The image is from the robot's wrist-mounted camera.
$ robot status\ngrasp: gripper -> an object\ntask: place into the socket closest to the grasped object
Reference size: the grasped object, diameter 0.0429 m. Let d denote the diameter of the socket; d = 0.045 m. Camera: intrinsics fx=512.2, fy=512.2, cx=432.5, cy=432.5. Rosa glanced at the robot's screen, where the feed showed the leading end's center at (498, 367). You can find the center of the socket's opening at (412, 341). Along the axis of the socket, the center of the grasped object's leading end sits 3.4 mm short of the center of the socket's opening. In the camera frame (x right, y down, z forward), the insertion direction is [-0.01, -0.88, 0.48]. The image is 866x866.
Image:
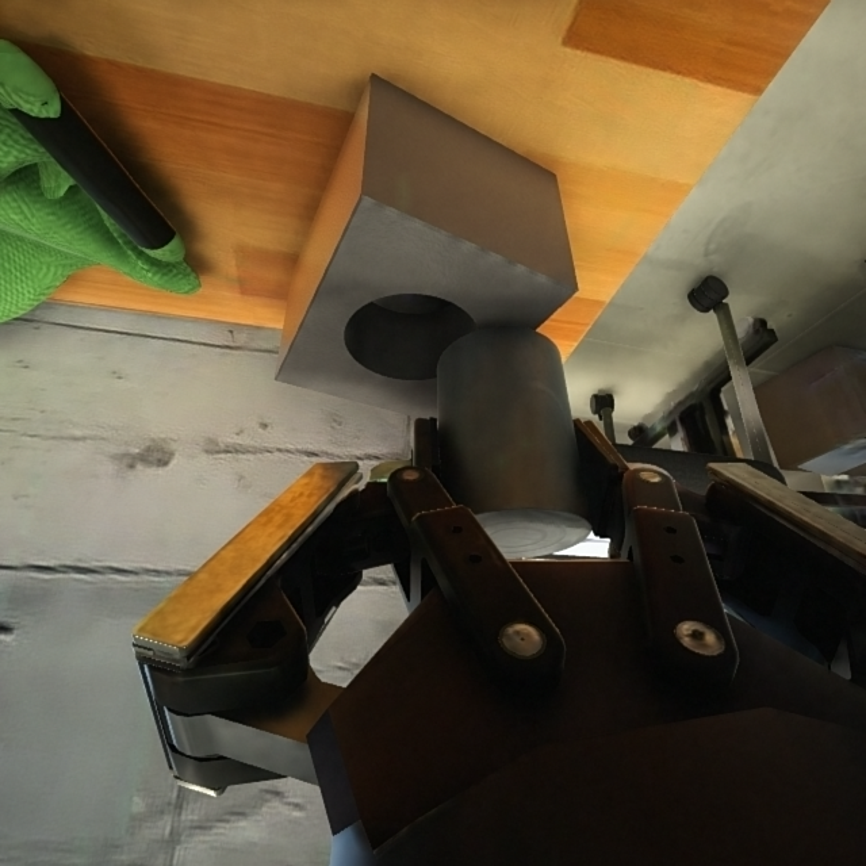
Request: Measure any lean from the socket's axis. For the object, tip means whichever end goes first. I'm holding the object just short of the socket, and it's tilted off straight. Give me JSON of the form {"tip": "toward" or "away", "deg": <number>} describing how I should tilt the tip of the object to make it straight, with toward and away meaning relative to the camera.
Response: {"tip": "toward", "deg": 2}

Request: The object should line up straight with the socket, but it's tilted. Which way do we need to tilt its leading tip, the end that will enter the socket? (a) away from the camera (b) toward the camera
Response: b

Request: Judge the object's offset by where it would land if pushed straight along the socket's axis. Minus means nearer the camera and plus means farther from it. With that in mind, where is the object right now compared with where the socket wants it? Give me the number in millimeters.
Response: +12.1 mm

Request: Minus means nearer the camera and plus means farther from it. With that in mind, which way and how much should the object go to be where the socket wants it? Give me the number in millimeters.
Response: -12.1 mm

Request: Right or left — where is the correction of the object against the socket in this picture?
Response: Left
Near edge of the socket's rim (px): (404, 293)
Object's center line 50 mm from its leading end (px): (511, 501)
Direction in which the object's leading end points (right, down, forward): [-0.01, -0.86, 0.51]
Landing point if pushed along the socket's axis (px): (497, 359)
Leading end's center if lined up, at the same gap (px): (412, 350)
